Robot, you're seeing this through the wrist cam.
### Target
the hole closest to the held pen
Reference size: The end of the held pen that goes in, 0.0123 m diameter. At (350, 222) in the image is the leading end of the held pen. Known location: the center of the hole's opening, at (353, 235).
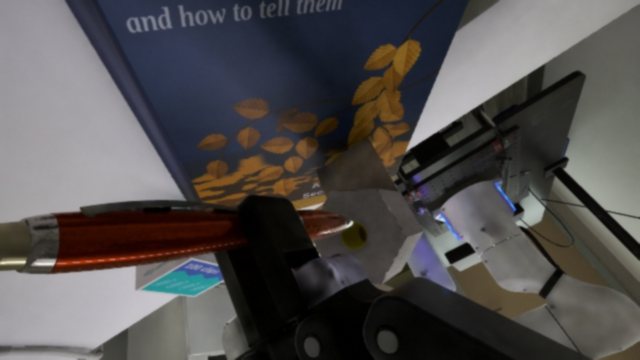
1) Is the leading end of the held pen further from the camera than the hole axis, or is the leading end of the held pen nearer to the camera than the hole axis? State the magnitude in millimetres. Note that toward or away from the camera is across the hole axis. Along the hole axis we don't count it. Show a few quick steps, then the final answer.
Leading end at (350, 222), hole at (353, 235)
Gap along the axis ≈ 14.6 mm
Pushed straight in, it lands at (360, 220)
Its miss has a component of 9.7 px nearer to the camera
Scale that way ≈ 1.57 px/mm
Offset = 9.7 / 1.57 = 6.2 mm
Answer: 6.2 mm nearer

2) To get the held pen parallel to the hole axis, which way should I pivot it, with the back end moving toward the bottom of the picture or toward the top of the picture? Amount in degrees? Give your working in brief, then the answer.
Leading end at (350, 222)
50 mm back along its center line: (296, 225)
If it were straight, that would be at (297, 228)
The difference has a component of 2.7 px toward the top of the picture
At about 2.53 px/mm, that's 2.7 / 2.53 = 1.1 mm
Its back end leans asin(1.1 / 50) = 1° that way, so its leading end points toward the bottom of the picture
Answer: 1 degree down

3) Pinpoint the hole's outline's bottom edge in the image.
(356, 248)

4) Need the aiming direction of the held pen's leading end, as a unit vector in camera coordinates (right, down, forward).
[0.52, 0.09, 0.85]
